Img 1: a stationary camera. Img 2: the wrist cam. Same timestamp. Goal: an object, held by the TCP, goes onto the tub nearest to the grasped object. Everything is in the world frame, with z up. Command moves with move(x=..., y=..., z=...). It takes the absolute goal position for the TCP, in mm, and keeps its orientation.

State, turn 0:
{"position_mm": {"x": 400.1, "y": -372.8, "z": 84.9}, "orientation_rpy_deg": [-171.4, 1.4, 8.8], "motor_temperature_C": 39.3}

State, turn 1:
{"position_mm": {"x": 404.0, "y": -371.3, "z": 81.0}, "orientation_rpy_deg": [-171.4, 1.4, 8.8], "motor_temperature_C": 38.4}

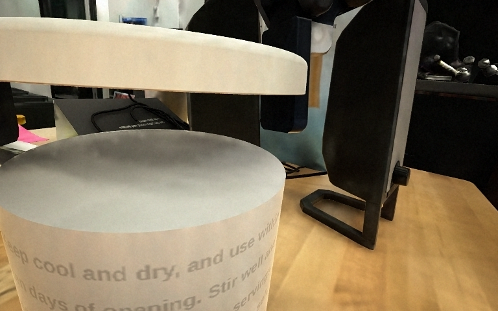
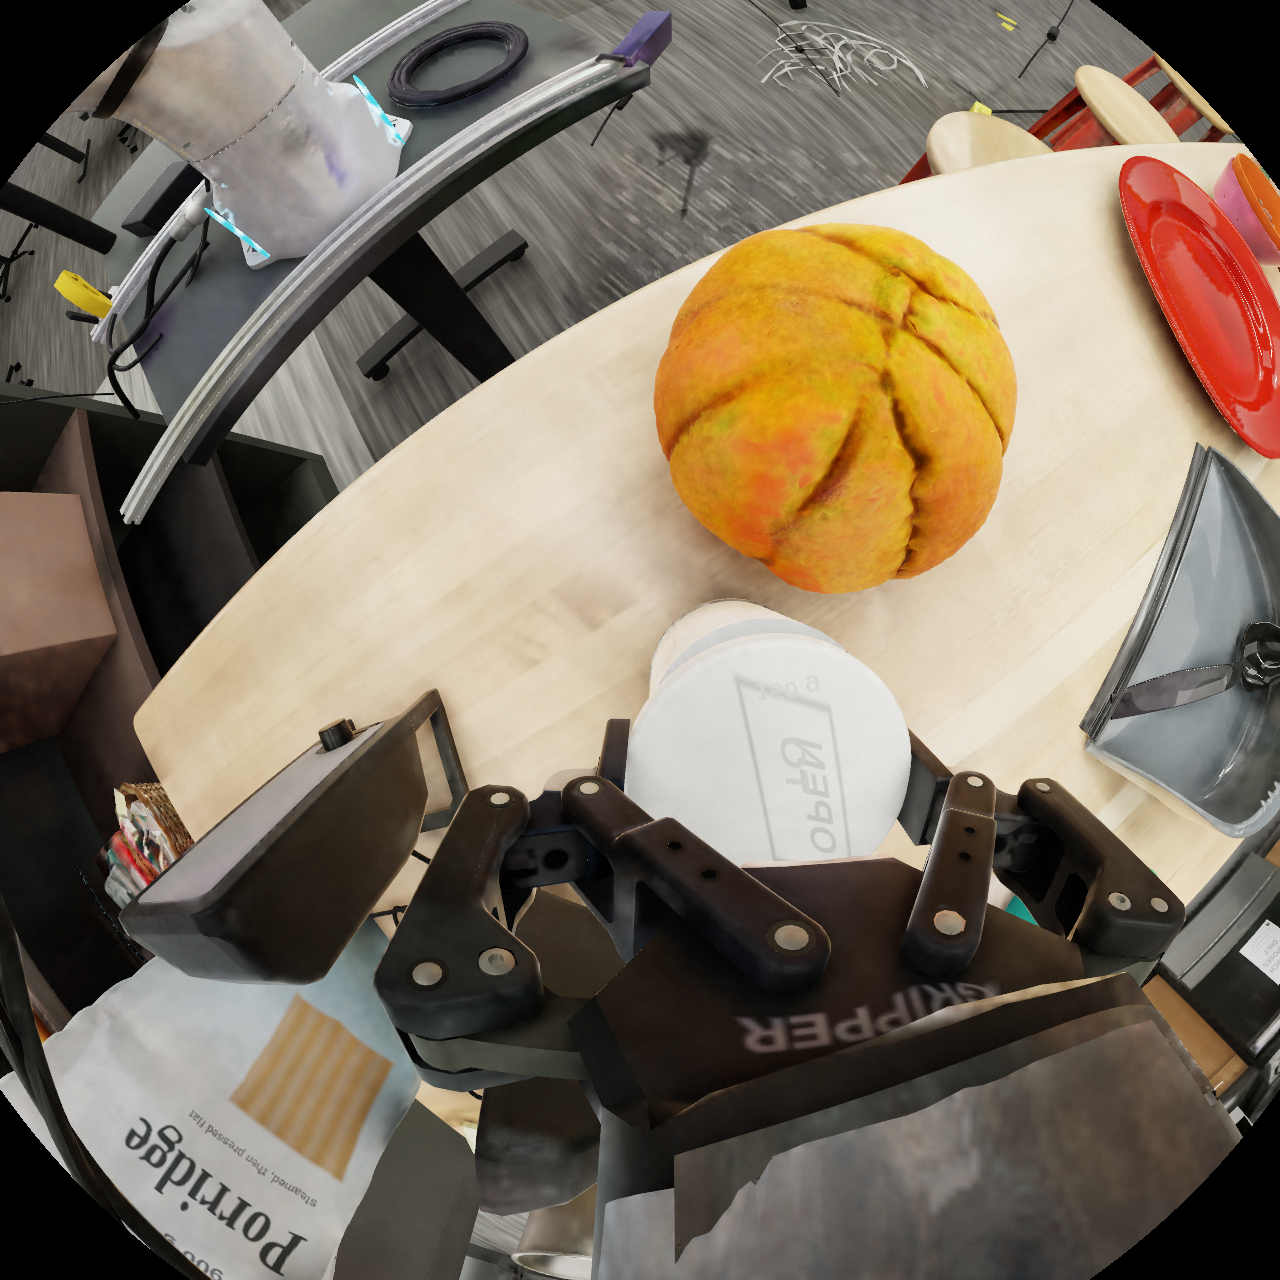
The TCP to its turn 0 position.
move(x=400.1, y=-372.8, z=84.9)

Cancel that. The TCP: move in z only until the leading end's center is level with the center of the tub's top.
move(x=404.0, y=-371.3, z=60.5)

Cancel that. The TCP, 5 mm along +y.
move(x=404.0, y=-366.3, z=81.0)
